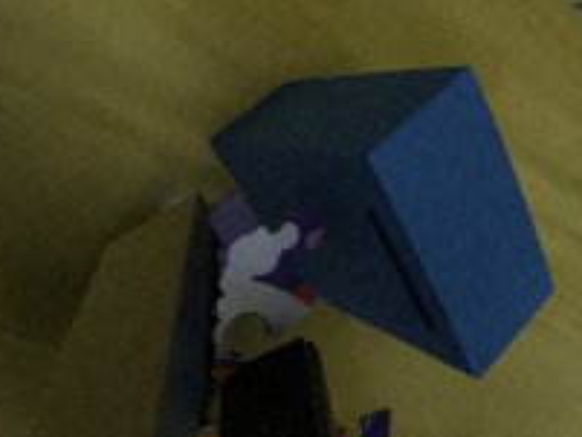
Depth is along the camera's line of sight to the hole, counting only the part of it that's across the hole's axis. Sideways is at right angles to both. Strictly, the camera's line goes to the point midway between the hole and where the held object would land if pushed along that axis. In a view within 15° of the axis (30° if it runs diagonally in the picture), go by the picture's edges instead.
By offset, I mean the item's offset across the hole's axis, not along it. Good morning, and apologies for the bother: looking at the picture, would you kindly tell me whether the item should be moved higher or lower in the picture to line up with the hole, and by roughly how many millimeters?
Lower, by 19.3 mm

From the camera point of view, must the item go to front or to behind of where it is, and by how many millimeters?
To front, 4.2 mm

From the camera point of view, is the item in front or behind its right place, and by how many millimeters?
Behind, 4.2 mm

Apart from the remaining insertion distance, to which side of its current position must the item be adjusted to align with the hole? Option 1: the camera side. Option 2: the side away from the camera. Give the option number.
1

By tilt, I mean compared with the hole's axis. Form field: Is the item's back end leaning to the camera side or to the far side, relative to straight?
The back end leans 4.8° to the far side.

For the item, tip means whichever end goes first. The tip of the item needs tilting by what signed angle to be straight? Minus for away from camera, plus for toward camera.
-4.8°
